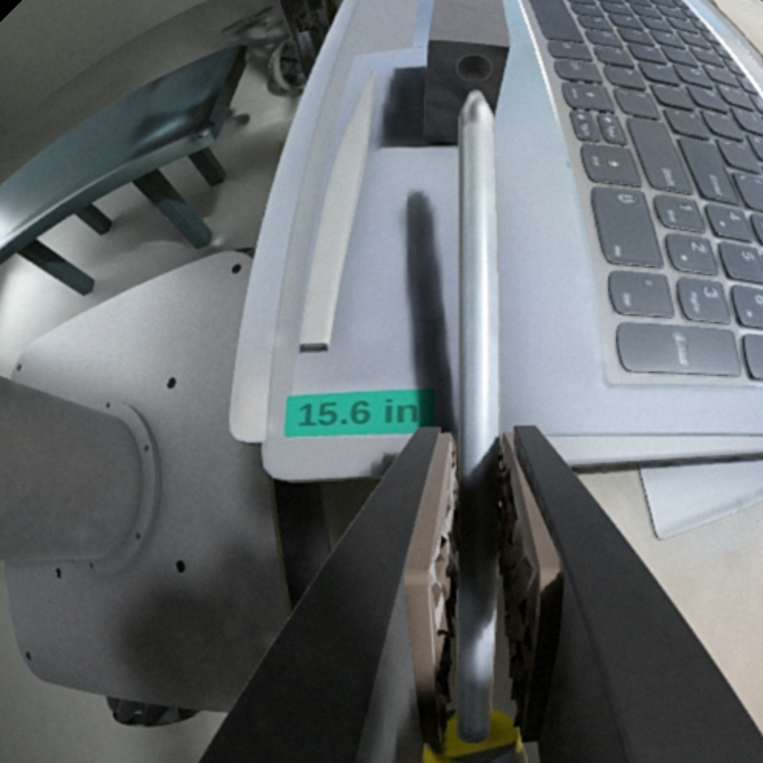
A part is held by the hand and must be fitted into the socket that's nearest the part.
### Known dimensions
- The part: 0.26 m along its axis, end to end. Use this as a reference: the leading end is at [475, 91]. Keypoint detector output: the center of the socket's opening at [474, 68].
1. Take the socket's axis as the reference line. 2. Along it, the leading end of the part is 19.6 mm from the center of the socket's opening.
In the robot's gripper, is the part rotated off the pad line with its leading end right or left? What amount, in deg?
1.4 deg right
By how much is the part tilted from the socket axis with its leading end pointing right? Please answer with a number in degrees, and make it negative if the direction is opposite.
-0.4
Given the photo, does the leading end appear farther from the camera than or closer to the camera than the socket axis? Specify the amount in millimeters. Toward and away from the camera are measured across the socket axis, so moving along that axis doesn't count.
4.6 mm closer
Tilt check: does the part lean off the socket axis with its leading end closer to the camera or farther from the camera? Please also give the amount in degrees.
13.1 deg closer
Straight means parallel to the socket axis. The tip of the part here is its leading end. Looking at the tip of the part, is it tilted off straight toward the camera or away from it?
Toward
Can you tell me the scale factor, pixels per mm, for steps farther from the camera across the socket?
2.9
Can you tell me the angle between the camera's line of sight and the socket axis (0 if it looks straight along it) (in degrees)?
30.2
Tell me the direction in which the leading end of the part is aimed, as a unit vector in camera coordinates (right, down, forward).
[0.00, -1.00, -0.09]
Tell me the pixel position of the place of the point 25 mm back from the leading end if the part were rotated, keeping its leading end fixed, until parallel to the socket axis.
[476, 156]
